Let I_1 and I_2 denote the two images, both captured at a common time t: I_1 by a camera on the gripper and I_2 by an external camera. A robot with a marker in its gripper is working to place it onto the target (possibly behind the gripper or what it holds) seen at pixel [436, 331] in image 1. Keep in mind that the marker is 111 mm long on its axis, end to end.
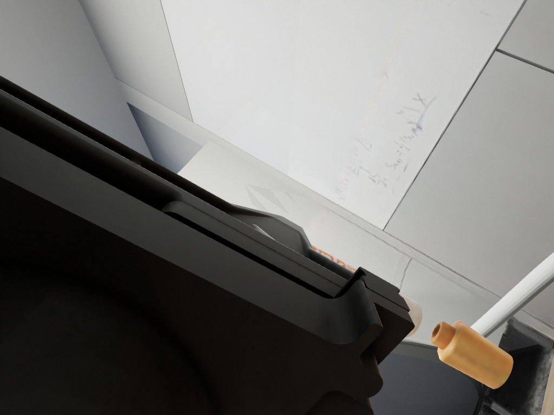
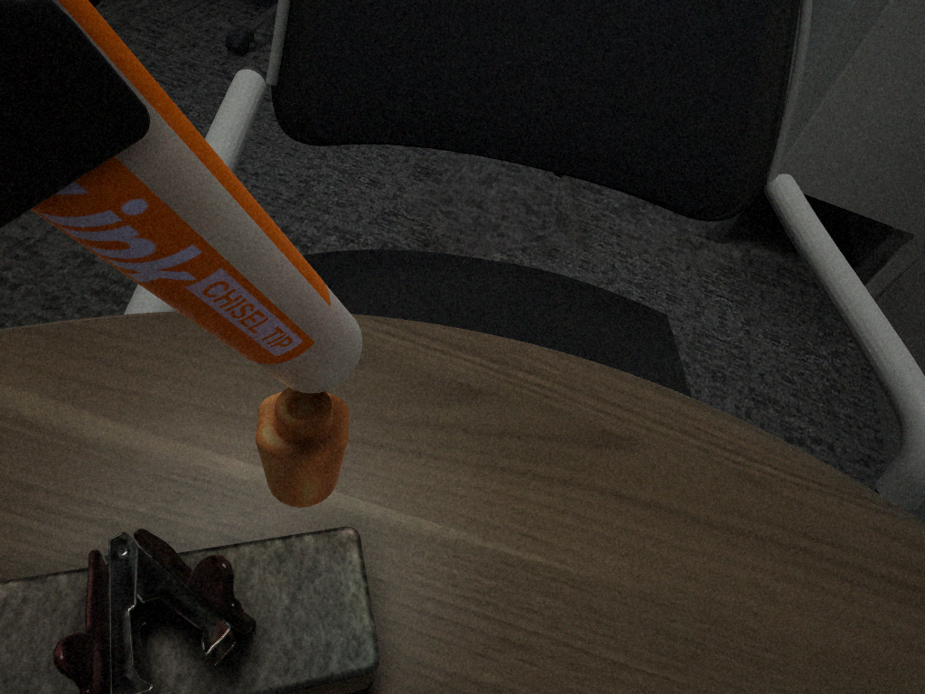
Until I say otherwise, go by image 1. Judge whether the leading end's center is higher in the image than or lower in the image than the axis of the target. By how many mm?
Lower, 2.1 mm
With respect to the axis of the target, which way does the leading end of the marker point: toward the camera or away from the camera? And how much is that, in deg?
Away, 29°
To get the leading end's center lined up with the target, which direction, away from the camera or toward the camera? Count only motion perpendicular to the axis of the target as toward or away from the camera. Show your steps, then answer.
Image 1: leading end at (408, 319), target at (436, 331)
Image 2: leading end at (318, 348), target at (303, 404)
Let g be the gap along the axis, d the offset away from image 1's camera, and s the offset downward in image 1
s ≈ 2.1 mm
In image 1 it looks 12.1 mm out along the axis: 0.97 g + 0.23 d = 12.1
In image 2 it looks 2.4 mm across the axis (right is positive): 0.76 d - 0.65 s = 2.4
Solving: g = 11.3 mm, d = 5.0 mm
=> Toward
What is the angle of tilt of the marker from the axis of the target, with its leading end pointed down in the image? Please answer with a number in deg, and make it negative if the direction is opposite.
-4
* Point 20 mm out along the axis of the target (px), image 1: (394, 305)
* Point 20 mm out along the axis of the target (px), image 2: (304, 337)
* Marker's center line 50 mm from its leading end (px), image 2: (142, 189)
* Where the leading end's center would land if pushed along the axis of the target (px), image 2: (316, 384)
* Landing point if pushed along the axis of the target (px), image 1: (431, 333)
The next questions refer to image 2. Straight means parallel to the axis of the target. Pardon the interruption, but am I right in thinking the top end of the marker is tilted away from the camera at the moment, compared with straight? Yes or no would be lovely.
No
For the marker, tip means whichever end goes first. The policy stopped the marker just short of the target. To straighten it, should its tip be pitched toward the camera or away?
Its tip should be pitched toward the camera.
